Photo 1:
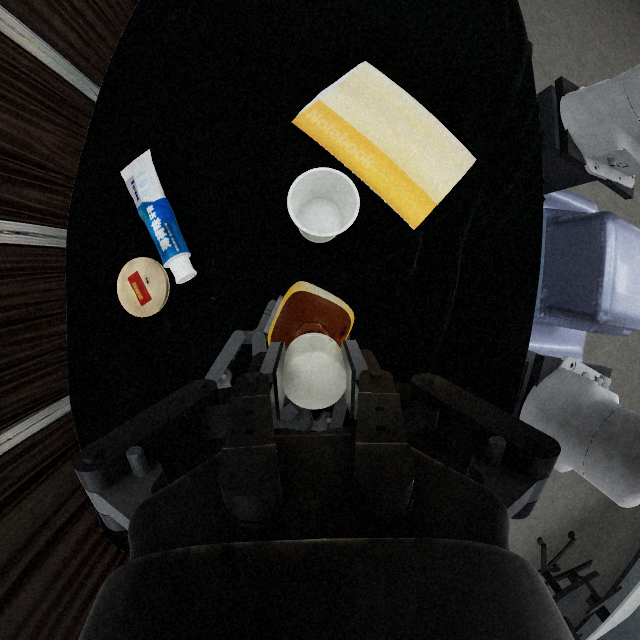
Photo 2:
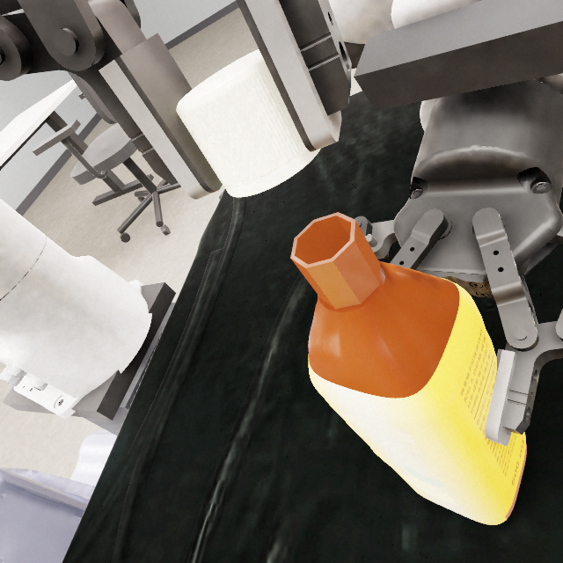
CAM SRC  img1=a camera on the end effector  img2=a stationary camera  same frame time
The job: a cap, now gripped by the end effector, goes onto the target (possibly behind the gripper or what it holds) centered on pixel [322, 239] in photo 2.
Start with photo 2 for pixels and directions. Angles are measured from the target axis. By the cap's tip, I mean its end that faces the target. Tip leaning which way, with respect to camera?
Toward the camera.
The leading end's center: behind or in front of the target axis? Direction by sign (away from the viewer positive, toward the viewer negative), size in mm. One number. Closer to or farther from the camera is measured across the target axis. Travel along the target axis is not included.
-0.1
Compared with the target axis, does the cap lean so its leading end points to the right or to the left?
Left
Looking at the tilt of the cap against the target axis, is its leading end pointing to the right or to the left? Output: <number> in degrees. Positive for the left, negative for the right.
4
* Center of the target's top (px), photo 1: (312, 346)
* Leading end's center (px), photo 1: (313, 359)
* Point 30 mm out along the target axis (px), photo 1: (313, 359)
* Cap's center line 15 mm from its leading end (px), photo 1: (314, 372)
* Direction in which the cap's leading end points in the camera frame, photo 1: [-0.03, -0.28, 0.96]
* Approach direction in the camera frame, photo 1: [-0.04, -0.14, 0.99]
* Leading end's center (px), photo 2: (273, 165)
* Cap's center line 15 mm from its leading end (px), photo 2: (246, 114)
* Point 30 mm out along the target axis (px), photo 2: (275, 164)
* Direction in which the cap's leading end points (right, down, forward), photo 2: [0.46, 0.71, 0.53]
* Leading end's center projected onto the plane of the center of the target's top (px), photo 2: (322, 239)
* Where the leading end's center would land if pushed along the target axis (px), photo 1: (312, 346)
